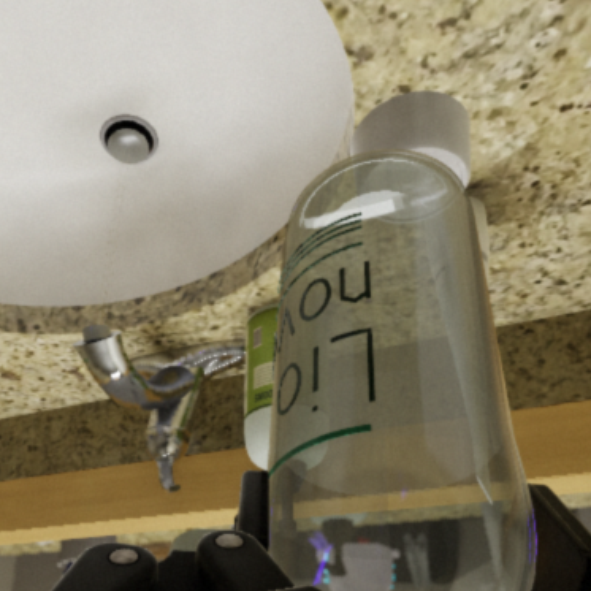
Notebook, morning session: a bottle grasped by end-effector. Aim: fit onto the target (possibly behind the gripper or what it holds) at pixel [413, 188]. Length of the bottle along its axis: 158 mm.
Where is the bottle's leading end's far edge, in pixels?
(382,292)
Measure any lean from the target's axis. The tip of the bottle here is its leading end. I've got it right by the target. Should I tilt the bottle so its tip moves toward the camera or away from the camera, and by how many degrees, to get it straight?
Tip toward the camera, 11°
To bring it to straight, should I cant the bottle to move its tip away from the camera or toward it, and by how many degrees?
Tip toward the camera, 11°
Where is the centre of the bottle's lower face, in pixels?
(375,228)
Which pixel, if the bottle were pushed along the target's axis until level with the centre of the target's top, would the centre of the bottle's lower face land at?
(373,195)
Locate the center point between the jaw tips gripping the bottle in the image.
(382,503)
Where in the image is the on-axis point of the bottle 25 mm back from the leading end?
(378,285)
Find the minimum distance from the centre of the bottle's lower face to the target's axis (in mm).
11.9
